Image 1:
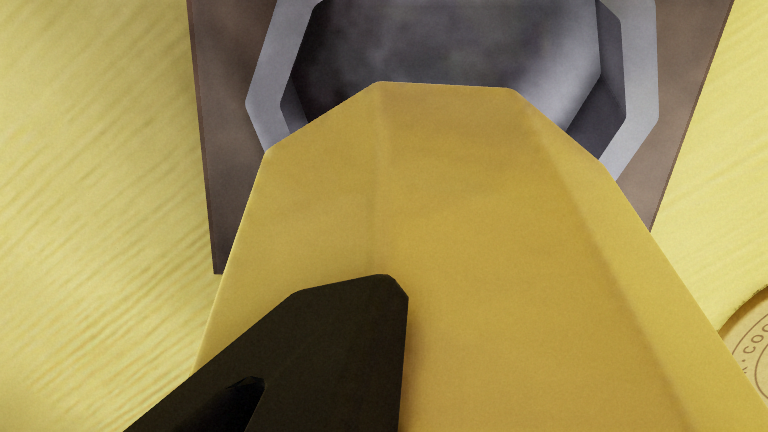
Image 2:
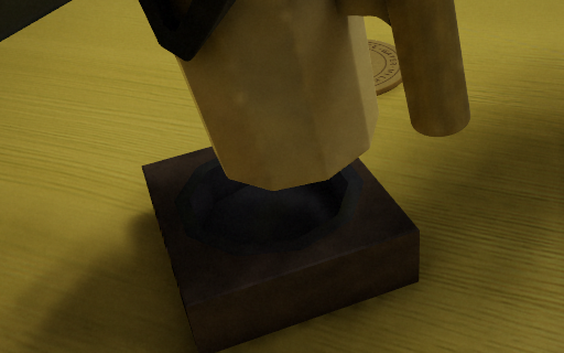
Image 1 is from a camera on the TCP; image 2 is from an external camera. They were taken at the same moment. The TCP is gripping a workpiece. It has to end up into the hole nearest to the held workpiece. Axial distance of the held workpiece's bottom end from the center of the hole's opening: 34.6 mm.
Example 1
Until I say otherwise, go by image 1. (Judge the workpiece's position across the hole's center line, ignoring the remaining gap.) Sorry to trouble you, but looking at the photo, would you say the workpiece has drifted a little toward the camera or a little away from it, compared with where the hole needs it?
away
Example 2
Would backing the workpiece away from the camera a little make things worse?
Yes
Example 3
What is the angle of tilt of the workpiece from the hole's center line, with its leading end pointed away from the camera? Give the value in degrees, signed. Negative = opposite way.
9
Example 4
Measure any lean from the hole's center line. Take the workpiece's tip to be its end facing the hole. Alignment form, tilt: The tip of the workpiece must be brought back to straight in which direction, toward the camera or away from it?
The tip must be brought back 9° toward the camera.
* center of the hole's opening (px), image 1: (455, 111)
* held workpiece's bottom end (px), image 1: (425, 257)
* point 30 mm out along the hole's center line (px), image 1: (472, 184)
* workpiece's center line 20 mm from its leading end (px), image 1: (432, 313)
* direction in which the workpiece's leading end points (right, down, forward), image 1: [-0.02, -0.49, 0.87]
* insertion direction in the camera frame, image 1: [-0.04, -0.61, 0.79]
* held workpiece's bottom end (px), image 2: (296, 134)
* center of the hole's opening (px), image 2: (268, 191)
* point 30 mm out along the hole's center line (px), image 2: (261, 142)
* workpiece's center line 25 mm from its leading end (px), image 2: (283, 92)
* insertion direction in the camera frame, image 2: [0.11, 0.81, 0.58]
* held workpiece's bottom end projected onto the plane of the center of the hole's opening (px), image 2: (302, 191)
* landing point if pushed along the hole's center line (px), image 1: (414, 165)
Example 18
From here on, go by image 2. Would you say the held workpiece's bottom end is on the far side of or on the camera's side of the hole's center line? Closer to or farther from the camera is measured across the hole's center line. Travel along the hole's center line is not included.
camera's side
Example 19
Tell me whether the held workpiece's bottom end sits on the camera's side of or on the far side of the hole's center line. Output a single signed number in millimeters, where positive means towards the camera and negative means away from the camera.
4.2
